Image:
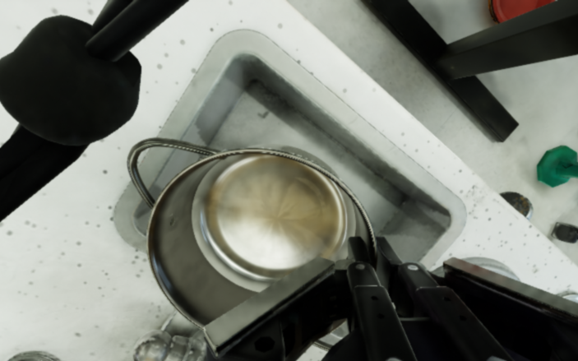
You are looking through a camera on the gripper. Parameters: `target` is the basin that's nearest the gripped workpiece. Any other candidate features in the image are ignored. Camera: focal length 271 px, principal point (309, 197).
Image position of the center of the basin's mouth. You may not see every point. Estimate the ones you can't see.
(305, 221)
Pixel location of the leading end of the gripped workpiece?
(276, 218)
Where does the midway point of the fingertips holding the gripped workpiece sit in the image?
(366, 250)
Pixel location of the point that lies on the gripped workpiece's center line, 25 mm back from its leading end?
(271, 233)
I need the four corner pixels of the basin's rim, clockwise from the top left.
(240, 42), (457, 217), (349, 342), (125, 226)
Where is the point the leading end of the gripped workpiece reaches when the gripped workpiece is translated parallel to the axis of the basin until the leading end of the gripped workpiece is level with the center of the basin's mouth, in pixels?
(276, 213)
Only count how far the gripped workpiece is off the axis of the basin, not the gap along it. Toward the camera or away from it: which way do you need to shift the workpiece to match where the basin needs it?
Away
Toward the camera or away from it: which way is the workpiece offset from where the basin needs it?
Toward
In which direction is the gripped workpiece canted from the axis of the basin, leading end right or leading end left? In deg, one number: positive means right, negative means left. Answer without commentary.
9
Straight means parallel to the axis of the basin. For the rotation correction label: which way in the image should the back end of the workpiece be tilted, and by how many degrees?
Right, 9°
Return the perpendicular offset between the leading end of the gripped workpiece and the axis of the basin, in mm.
25.1
